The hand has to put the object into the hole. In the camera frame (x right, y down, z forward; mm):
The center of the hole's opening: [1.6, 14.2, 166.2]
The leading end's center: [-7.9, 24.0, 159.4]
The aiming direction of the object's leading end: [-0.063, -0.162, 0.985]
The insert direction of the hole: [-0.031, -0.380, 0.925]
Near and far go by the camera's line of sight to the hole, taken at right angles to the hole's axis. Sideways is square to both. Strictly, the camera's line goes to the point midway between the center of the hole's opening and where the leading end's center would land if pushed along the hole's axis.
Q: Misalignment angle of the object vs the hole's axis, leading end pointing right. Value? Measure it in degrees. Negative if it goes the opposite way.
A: -2
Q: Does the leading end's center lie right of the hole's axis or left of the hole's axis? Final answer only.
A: left
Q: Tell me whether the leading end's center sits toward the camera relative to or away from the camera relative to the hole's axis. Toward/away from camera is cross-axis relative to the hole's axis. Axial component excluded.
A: away
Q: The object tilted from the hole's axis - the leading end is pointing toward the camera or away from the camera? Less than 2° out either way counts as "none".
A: away
